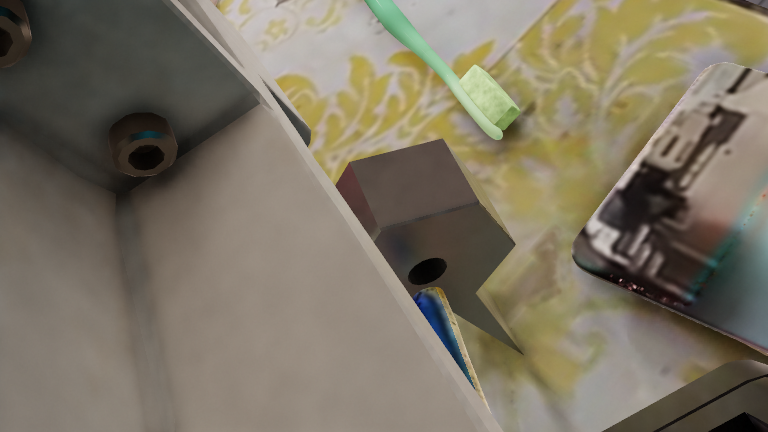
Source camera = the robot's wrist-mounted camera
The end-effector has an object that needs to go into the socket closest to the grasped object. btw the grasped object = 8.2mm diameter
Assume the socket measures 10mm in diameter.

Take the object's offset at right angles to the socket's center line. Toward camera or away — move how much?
2.0 mm toward the camera.
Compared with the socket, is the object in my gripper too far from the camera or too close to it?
It's too far from the camera.
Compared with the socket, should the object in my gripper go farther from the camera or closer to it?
It should go closer to the camera.
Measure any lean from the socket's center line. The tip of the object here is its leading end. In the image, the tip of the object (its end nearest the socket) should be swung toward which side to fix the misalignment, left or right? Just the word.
left
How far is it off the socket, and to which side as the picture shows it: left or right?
2.6 mm to the left
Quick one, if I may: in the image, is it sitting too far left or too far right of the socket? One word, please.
left
